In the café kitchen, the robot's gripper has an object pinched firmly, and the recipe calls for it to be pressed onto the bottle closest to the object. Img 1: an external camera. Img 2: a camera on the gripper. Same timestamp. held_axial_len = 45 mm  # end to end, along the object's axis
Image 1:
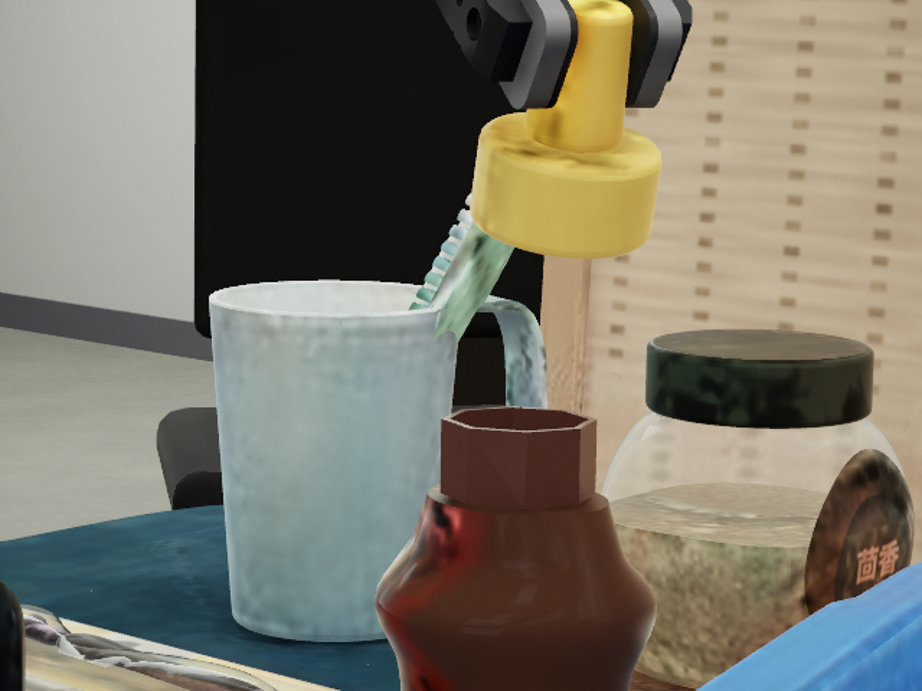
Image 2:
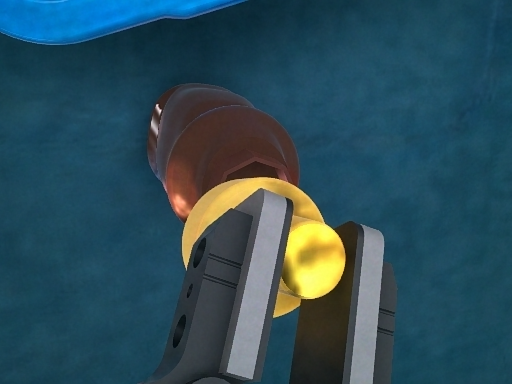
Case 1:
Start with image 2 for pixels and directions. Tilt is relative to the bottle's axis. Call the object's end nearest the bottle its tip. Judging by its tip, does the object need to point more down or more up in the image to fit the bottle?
up

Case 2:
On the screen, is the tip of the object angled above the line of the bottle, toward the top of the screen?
No

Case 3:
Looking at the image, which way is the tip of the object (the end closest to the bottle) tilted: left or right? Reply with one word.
left

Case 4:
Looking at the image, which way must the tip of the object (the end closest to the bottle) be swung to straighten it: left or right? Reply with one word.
right

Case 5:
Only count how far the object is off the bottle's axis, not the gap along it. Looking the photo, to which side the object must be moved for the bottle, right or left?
Right

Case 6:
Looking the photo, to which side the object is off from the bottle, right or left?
Left

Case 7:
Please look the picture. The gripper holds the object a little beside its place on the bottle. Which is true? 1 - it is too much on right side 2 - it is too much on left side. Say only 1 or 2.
2

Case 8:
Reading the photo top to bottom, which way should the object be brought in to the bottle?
Toward the top

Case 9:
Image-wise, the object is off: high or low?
Low
